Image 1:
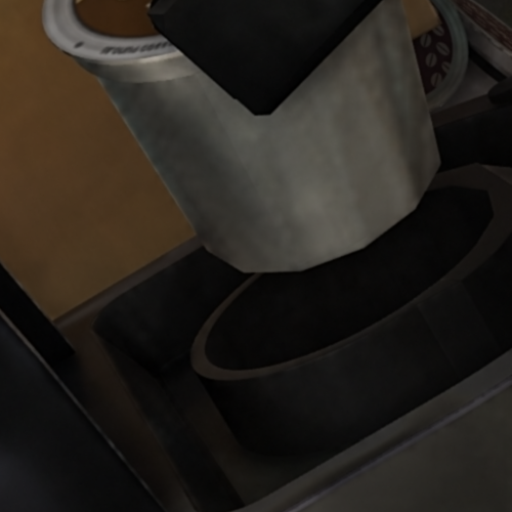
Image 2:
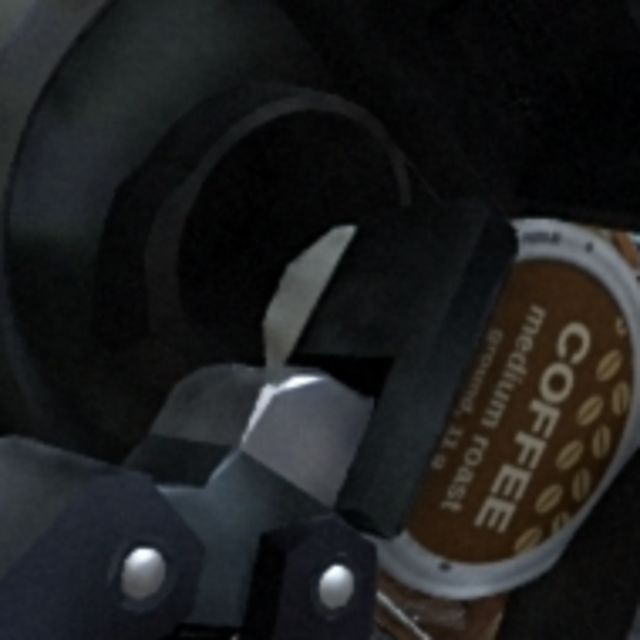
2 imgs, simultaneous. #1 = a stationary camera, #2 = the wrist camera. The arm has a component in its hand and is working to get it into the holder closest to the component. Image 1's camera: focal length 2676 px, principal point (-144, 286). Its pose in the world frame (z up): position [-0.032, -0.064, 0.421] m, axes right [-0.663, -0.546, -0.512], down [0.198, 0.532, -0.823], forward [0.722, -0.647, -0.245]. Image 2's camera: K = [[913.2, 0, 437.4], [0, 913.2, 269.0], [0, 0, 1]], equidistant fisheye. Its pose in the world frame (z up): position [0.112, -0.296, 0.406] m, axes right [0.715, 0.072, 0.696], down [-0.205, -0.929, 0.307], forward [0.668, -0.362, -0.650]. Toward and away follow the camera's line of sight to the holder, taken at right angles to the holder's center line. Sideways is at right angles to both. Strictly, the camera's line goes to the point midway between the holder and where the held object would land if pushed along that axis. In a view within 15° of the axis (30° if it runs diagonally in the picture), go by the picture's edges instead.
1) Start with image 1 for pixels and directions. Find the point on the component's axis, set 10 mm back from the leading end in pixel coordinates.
(298, 140)

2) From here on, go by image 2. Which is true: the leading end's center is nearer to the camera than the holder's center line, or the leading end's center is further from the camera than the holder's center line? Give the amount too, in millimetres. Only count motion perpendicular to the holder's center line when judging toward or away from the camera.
further, 14.2 mm

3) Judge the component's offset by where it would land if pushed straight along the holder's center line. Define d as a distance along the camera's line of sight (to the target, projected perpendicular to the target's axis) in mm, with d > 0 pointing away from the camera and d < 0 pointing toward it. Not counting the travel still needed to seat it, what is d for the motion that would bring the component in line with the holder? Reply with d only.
-14.2

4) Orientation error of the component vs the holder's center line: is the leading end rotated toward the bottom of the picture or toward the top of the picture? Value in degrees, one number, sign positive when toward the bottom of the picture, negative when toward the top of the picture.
0

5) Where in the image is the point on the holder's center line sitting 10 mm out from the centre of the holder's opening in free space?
(335, 266)

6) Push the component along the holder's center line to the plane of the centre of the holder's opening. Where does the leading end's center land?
(332, 314)

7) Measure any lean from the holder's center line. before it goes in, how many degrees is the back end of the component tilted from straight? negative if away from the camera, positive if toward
+15°

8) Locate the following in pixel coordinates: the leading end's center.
(360, 330)

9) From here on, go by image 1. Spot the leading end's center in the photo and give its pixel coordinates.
(322, 194)

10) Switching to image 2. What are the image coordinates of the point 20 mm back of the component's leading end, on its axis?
(422, 364)

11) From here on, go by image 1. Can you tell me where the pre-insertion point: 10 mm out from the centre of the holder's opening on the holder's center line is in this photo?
(314, 219)

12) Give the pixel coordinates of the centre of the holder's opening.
(348, 278)

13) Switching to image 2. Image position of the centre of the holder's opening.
(297, 248)

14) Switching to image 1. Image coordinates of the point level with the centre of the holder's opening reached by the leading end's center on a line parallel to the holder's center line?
(347, 238)

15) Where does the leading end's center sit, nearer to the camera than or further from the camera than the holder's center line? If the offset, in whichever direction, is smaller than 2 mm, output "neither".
further

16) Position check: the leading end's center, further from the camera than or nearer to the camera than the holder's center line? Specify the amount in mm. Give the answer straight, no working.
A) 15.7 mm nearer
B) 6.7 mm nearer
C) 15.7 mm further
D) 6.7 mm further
C
